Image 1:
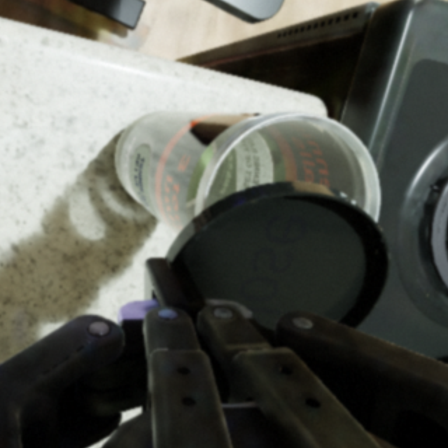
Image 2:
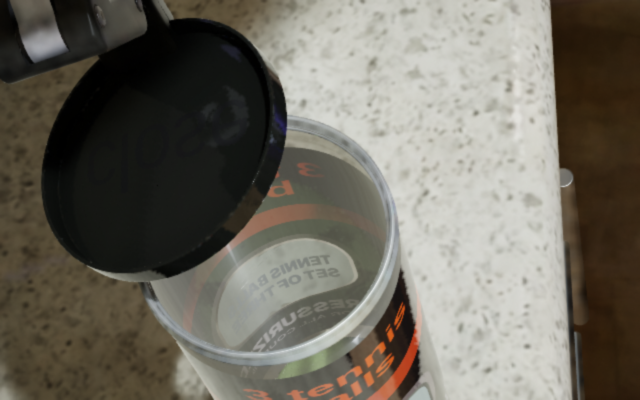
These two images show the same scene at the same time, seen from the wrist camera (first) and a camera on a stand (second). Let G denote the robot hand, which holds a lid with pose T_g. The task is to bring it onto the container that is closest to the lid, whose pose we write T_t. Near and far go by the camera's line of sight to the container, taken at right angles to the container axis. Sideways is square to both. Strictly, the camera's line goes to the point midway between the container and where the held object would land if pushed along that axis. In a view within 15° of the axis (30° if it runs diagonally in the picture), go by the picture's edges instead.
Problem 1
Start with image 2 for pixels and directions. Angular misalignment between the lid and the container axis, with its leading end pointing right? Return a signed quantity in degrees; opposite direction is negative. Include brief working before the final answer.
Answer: Leading end at [169, 154]
10 mm back along its center line: [149, 139]
If it were straight, that would be at [161, 138]
The difference has a component of 11.0 px left
At about 3.65 px/mm, that's 11.0 / 3.65 = 3.0 mm
Its back end leans asin(3.0 / 10) = 17° that way, so its leading end points right
Answer: 17
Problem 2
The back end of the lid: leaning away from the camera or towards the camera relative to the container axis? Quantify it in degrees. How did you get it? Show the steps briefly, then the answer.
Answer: Leading end at [169, 154]
10 mm back along its center line: [149, 139]
If it were straight, that would be at [161, 138]
The difference has a component of 5.1 px away from the camera
At about 3.16 px/mm, that's 5.1 / 3.16 = 1.6 mm
Its back end leans asin(1.6 / 10) = 9° that way, so its leading end points towards the camera
Answer: Away, 9°
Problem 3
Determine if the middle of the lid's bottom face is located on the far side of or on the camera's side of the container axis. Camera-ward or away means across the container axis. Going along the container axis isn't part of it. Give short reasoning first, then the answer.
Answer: Image 2: leading end at [169, 154], container at [261, 231]
Image 1: leading end at [266, 276], container at [293, 210]
Let g be the gap along the axis, d the offset away from image 2's camera, and s the offset to the right in image 2
s ≈ -13.4 mm
In image 2 it looks 30.4 mm out along the axis: 0.44 g + 0.9 d + 0.03 s = 30.4
In image 1 it looks 0.8 mm out along the axis: 0.53 g - 0.7 d - 0.48 s = 0.8
Solving: g = 21.0 mm, d = 24.0 mm
Answer: Far side
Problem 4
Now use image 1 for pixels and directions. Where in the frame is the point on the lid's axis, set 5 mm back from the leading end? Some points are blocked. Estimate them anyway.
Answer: [271, 285]
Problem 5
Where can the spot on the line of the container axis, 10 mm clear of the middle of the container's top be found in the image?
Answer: [307, 216]
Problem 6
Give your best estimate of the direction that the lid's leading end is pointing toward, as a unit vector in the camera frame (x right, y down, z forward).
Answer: [-0.04, -0.50, 0.87]
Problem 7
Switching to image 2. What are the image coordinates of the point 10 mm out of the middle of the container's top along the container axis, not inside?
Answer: [255, 216]
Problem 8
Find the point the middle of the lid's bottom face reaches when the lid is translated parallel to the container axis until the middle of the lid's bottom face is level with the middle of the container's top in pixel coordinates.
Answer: [186, 185]
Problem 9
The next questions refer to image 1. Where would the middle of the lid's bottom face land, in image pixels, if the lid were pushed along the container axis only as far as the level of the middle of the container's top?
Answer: [241, 258]
